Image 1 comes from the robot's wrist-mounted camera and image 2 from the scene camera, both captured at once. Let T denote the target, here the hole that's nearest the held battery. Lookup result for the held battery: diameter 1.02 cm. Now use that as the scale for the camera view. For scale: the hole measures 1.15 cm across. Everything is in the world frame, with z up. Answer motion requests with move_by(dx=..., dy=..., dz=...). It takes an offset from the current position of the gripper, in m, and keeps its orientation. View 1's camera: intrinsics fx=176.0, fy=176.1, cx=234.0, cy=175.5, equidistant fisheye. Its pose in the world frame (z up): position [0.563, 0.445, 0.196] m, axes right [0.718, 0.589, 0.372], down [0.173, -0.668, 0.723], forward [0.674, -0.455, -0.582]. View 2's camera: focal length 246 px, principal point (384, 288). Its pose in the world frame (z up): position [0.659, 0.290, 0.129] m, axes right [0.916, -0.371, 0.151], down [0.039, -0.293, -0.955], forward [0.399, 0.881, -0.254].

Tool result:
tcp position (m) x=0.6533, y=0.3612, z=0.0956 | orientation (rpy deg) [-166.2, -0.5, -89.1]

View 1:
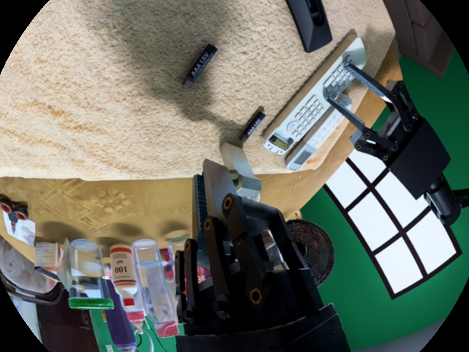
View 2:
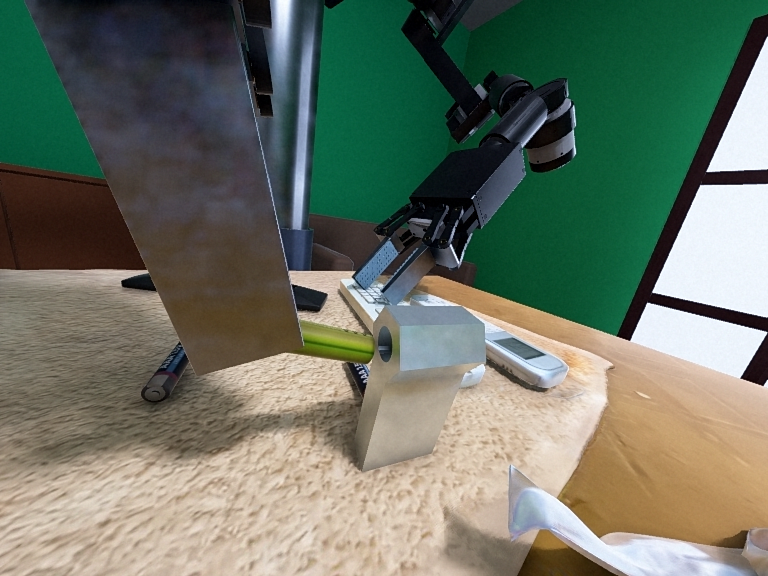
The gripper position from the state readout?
x=0.6533, y=0.3612, z=0.0956
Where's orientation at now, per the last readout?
[-166.2, -0.5, -89.1]
